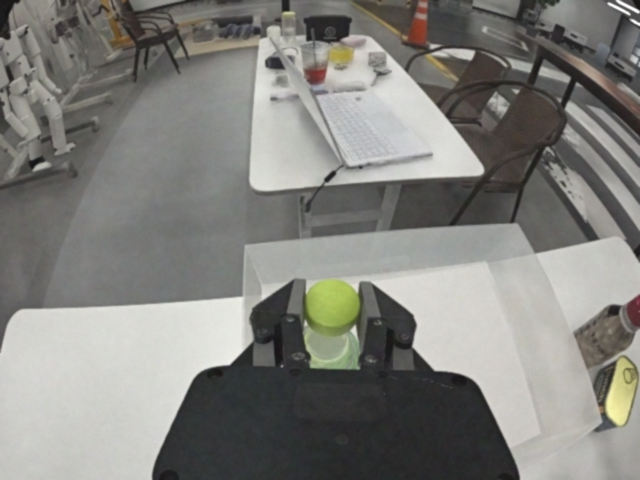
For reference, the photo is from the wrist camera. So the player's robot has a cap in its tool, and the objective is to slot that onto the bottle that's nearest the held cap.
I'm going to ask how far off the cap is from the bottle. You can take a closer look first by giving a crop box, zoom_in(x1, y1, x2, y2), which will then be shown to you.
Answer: zoom_in(260, 260, 390, 390)
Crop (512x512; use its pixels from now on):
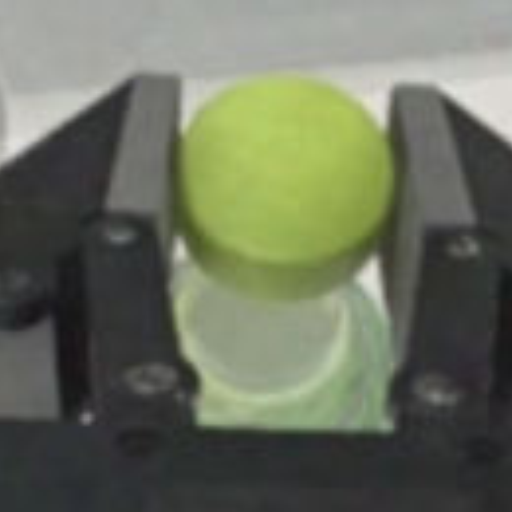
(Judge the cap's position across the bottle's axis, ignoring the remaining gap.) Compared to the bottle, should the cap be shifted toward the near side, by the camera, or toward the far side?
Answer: Toward the near side, 2.9 mm.
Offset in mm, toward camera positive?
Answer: -2.9 mm
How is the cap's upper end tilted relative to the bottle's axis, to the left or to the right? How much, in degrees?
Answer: 0°
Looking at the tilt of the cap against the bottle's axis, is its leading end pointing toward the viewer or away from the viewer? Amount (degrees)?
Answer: 1° toward
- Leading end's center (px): (280, 204)
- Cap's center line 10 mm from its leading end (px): (284, 172)
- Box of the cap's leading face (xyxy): [173, 112, 387, 304]
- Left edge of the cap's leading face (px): (174, 191)
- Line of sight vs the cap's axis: 26°
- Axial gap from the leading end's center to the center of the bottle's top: 30.2 mm
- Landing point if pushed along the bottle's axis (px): (270, 283)
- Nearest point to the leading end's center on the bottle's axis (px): (273, 222)
